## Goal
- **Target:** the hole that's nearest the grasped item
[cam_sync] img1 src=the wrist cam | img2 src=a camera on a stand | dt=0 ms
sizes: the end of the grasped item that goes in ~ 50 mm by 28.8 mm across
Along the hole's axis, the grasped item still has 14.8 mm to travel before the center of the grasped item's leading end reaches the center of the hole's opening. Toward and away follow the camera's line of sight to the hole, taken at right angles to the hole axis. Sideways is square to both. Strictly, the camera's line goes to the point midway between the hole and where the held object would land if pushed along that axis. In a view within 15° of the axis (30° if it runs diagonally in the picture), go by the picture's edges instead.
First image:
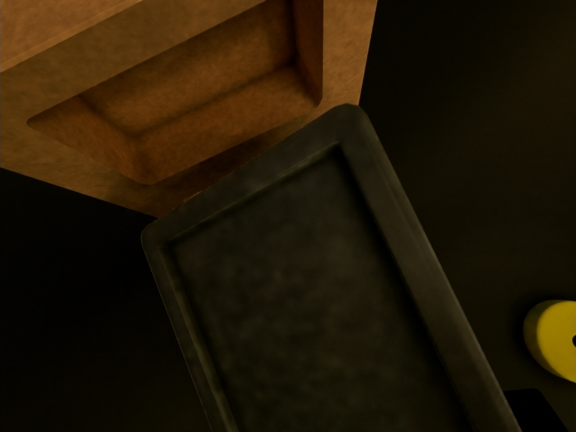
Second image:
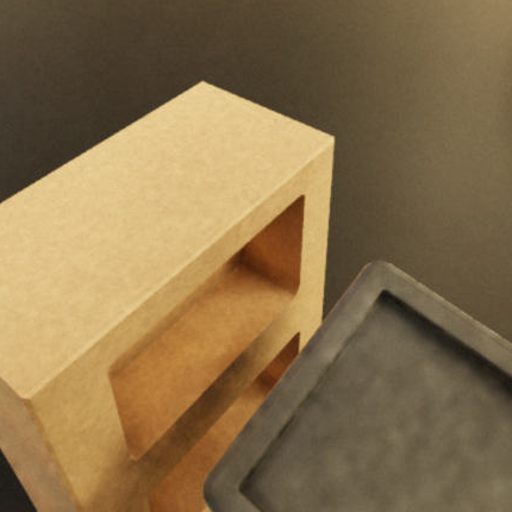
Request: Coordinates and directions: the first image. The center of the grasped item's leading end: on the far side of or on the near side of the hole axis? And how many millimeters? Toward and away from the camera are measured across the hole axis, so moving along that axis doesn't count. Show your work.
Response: The first image: leading end at (260, 183), hole at (209, 111)
The second image: leading end at (296, 382), hole at (223, 322)
Let g be the gap along the axis, d the offset away from the first image's camera, and s the offset to the right in the first image
s ≈ 4.4 mm
In the first image it looks 16.5 mm out along the axis: 0.76 g + 0.65 d - 0.03 s = 16.5
In the second image it looks 1.4 mm across the axis (down is positive): 0.59 d - 0.81 s = 1.4
Solving: g = 14.7 mm, d = 8.4 mm
Final answer: 8.4 mm to the far side
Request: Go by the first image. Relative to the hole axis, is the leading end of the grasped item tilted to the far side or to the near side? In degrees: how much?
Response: 7° to the near side
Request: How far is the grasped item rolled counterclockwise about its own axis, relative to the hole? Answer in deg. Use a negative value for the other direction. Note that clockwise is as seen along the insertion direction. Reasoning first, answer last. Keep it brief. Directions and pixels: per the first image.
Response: Across its leading end, its midline runs from (185, 226) to (365, 122)
Matched to the hole, that would run from (161, 226) to (363, 137)
So it's rolled about 20° counterclockwise
Final answer: 20
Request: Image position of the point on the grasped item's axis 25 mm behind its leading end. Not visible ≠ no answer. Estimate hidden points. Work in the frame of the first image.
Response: (305, 291)
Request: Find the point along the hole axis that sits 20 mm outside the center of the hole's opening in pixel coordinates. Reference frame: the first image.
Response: (242, 198)
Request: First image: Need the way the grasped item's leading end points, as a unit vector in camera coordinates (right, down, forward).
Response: [-0.39, -0.91, 0.13]
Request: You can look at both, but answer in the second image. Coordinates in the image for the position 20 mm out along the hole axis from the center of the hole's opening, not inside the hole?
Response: (311, 383)
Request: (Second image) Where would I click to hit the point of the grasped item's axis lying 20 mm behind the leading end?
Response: (389, 457)
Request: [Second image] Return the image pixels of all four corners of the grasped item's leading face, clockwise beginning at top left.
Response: (372, 253), (371, 304), (226, 500), (191, 493)
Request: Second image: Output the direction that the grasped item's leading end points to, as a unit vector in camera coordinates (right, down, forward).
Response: [-0.75, -0.49, 0.44]
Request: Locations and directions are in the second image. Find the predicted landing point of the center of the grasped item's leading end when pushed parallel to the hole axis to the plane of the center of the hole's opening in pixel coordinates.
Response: (236, 339)
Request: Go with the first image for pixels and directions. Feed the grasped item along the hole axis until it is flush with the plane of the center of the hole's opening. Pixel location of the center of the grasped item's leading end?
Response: (237, 128)
